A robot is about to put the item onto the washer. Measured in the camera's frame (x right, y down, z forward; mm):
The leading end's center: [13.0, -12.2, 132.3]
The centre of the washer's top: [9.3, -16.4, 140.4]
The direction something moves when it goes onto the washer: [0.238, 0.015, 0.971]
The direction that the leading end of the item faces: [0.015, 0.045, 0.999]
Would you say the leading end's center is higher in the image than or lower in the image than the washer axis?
lower
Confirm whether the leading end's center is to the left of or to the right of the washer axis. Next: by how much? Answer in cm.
0.6 cm right
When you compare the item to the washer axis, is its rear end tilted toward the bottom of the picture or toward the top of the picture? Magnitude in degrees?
2° up
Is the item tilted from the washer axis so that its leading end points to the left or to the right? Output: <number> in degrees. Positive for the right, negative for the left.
-13
